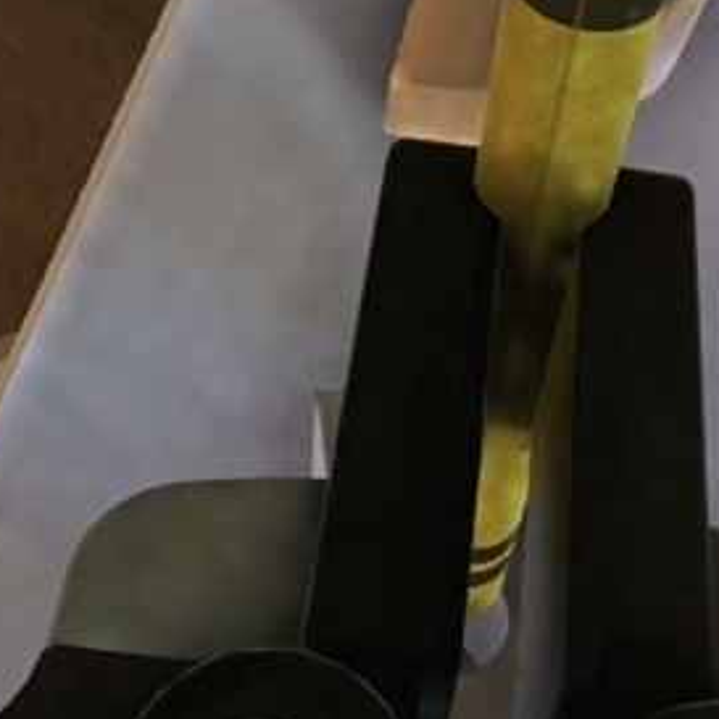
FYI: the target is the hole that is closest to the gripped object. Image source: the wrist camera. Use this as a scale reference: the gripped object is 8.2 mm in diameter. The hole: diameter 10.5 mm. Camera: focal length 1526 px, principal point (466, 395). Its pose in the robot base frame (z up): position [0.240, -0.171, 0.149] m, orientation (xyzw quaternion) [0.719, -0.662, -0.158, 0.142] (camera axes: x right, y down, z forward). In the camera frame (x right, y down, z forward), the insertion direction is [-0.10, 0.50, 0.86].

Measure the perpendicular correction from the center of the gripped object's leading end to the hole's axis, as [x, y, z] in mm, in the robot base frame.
[-1.8, 0.3, 2.6]
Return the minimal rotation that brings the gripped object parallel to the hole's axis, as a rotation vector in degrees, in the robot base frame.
[0, -4, 0]
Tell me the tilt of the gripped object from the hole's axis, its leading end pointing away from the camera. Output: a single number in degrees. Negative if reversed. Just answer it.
-4
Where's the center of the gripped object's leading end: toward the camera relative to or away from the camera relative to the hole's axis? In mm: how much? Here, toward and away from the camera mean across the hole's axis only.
3.2 mm away
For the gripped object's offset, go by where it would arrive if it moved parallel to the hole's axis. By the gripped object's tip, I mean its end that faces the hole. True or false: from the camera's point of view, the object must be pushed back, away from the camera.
False
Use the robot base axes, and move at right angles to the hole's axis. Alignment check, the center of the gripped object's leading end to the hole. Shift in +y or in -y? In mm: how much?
0.3 mm +y
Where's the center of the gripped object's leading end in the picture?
(455, 577)
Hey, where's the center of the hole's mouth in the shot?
(448, 616)
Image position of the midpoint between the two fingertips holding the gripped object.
(521, 267)
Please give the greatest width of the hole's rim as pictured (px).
122
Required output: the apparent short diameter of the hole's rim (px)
113
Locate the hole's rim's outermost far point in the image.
(461, 562)
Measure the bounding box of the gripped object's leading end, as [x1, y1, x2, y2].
[408, 536, 502, 620]
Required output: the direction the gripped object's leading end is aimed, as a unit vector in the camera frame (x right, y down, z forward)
[-0.11, 0.56, 0.82]
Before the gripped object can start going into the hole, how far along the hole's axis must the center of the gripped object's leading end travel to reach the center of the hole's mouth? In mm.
1.1 mm
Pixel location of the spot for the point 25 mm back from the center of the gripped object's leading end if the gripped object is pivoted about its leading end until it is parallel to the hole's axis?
(489, 441)
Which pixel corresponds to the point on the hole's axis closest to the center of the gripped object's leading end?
(449, 611)
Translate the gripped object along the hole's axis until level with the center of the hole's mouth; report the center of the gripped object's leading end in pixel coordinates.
(454, 582)
